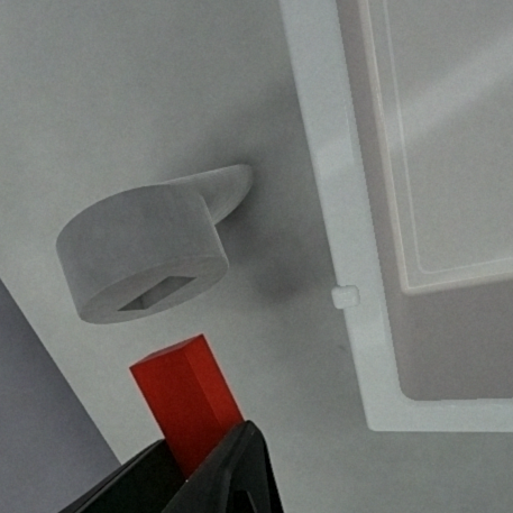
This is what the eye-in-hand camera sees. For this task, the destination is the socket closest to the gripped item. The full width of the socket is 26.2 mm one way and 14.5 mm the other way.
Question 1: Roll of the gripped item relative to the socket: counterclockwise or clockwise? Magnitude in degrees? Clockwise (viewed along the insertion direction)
0.0 degrees
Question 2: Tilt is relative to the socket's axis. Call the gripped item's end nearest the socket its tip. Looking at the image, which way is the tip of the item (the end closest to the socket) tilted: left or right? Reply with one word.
left
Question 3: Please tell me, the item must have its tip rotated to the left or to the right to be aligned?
To the right.
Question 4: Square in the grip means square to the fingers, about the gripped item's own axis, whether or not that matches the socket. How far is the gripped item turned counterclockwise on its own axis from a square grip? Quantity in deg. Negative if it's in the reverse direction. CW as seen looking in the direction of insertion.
+9.5
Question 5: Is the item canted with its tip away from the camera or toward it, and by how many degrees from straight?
Tip toward the camera, 13.9°
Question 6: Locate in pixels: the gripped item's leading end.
(164, 350)
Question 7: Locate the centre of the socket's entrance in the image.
(156, 294)
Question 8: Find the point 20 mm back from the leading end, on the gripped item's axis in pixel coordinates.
(191, 403)
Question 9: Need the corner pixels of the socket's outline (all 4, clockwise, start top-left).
(116, 311), (169, 276), (197, 277), (146, 309)
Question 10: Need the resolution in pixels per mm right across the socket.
3.0
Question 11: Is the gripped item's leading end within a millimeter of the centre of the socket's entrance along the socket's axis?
No
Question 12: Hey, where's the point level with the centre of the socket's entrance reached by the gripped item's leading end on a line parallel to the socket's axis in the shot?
(146, 298)
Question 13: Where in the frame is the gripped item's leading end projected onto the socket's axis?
(175, 346)
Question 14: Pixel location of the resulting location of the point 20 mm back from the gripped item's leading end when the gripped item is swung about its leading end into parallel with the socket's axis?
(186, 408)
